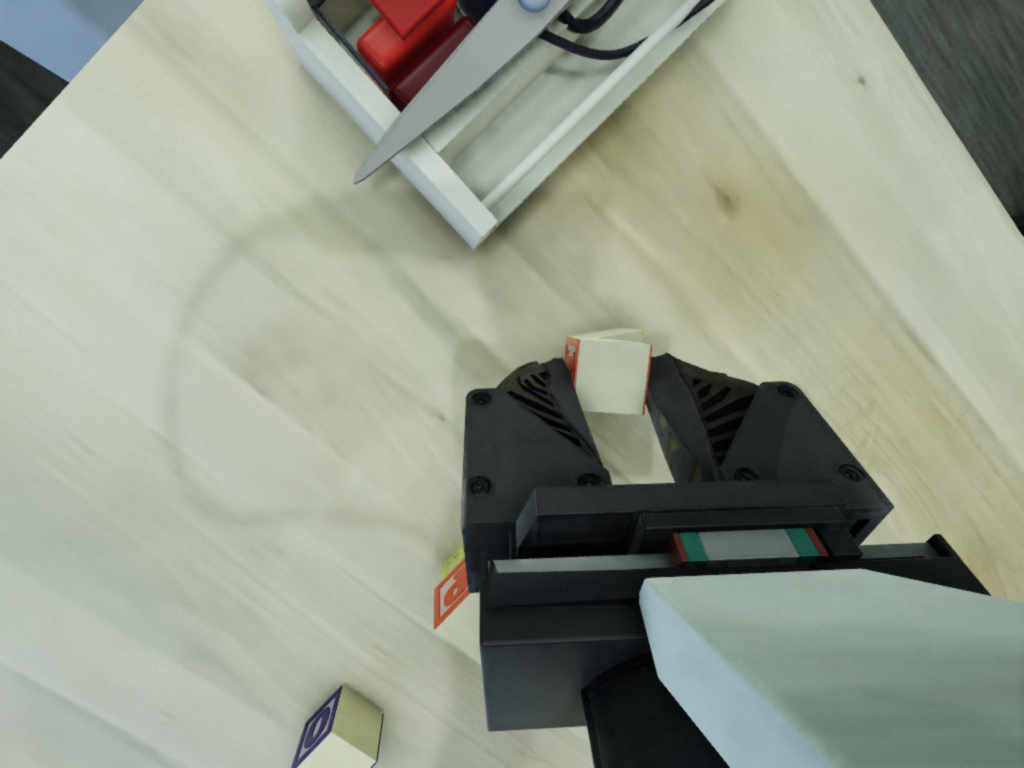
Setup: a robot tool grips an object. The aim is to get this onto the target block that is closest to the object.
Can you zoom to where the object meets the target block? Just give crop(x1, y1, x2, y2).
crop(500, 290, 690, 480)
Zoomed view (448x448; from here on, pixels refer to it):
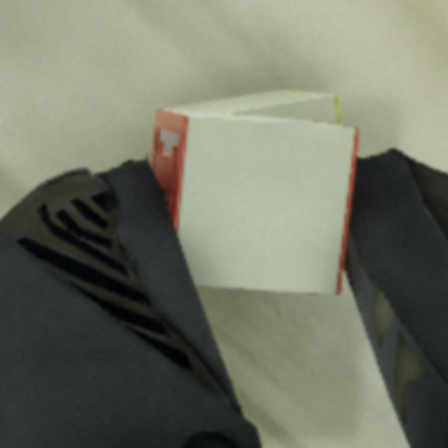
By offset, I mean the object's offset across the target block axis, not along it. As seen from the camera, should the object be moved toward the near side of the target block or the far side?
far
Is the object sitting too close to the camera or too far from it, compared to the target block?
Too close
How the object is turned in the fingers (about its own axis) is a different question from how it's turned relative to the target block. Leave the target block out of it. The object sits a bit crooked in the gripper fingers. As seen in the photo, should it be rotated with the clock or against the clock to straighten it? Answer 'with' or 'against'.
against
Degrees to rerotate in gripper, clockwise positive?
-5°
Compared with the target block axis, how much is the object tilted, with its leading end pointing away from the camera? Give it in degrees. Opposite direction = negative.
6
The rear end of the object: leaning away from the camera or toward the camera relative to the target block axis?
toward
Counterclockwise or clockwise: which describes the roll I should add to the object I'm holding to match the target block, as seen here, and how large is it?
Counterclockwise, 13°.
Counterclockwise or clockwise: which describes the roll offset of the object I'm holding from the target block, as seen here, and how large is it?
Clockwise, 13°.
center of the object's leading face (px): [224, 188]
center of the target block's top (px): [275, 177]
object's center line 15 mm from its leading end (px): [243, 197]
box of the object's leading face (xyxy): [142, 108, 308, 265]
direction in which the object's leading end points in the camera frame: [-0.05, -0.14, 0.99]
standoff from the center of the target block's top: 3 mm
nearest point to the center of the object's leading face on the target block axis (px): [280, 179]
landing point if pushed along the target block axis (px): [220, 186]
